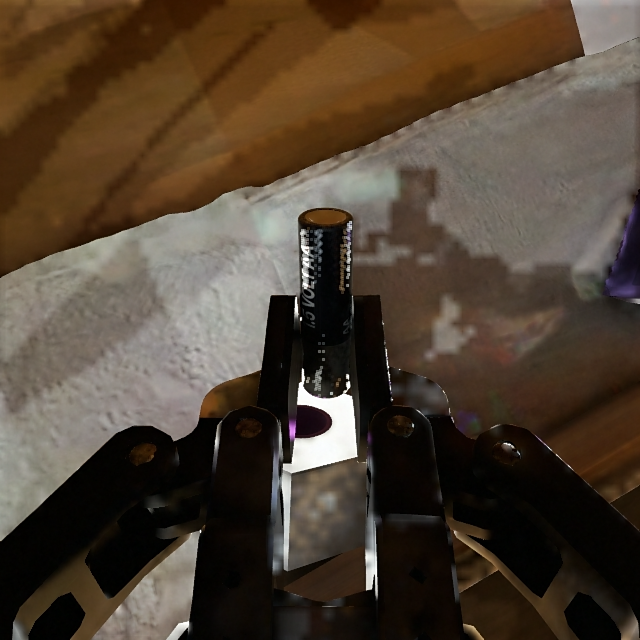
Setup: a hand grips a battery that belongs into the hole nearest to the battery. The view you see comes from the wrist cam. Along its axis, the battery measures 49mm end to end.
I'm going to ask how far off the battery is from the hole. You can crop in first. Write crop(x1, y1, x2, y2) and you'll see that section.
crop(200, 160, 500, 460)
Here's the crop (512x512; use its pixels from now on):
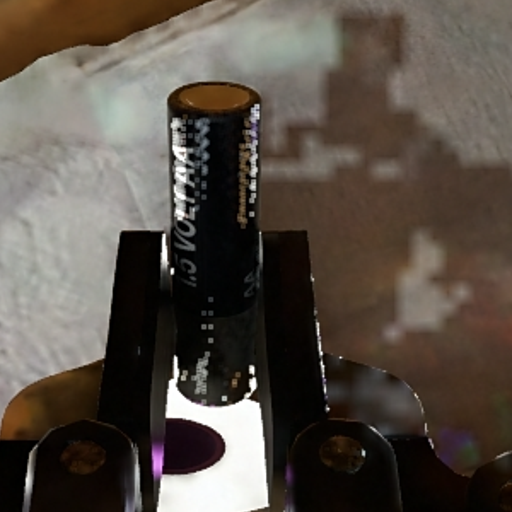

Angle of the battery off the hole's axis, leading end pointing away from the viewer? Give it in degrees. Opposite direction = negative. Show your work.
If it were straight, the battery would be seen about 64° from end-on
It's seen about 53° from end-on
Its back end leans 64 - 53 = 11° toward the viewer, so its leading end points away from the viewer
Answer: 11

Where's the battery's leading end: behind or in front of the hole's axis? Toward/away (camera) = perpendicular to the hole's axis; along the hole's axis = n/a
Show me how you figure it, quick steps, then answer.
Leading end at [215, 388], hole at [171, 444]
Gap along the axis ≈ 11.7 mm
Pushed straight in, it lands at [211, 452]
Its miss has a component of 5.5 px toward the viewer
Scale that way ≈ 3.02 px/mm
Offset = 5.5 / 3.02 = 1.8 mm
Answer: In front

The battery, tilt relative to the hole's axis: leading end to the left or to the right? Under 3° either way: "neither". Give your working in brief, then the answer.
Leading end at [215, 388]
30 mm back along its center line: [221, 222]
If it were straight, that would be at [226, 208]
The difference has a component of 4.5 px to the left
At about 6.74 px/mm, that's 4.5 / 6.74 = 0.7 mm
Its back end leans asin(0.7 / 30) = 1° that way, so its leading end points to the right
Answer: neither

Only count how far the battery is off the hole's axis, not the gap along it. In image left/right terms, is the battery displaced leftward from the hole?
No

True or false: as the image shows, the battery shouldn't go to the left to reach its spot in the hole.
False
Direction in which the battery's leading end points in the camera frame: [-0.02, 0.87, 0.50]
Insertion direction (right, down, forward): [-0.05, 0.94, 0.33]
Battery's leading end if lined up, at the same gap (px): [174, 381]
